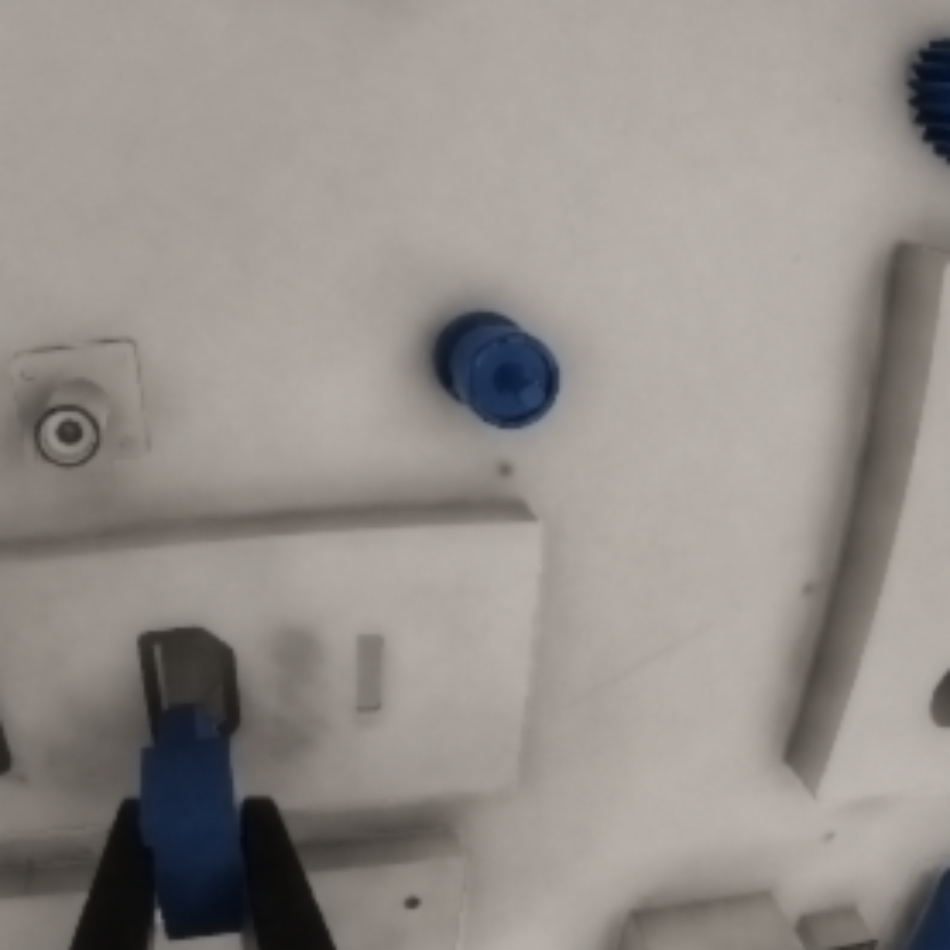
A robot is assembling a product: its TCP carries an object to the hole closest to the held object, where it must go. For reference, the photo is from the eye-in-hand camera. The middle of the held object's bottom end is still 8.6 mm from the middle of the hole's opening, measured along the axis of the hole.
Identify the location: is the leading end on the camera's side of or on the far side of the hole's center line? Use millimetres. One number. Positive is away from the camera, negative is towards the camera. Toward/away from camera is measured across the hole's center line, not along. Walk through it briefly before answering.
Leading end at (193, 756), hole at (191, 692)
Gap along the axis ≈ 8.6 mm
Pushed straight in, it lands at (193, 724)
Its miss has a component of 31.5 px away from the camera
Scale that way ≈ 5.33 px/mm
Offset = 31.5 / 5.33 = 5.9 mm
Answer: 5.9

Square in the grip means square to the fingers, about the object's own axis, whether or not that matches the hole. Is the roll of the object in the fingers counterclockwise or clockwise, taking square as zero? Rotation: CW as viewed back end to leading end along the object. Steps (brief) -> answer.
Across its leading end, its midline runs from (168, 759) to (219, 752)
Square in the fingers, that would run from (167, 756) to (220, 755)
So it's rolled about 8° counterclockwise
Answer: counterclockwise

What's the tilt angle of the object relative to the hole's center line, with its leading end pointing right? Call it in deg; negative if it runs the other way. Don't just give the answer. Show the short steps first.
Leading end at (193, 756)
20 mm back along its center line: (198, 843)
If it were straight, that would be at (196, 844)
The difference has a component of 1.8 px right
At about 7.46 px/mm, that's 1.8 / 7.46 = 0.2 mm
Its back end leans asin(0.2 / 20) = 1° that way, so its leading end points left
Answer: -1
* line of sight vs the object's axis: 36 deg
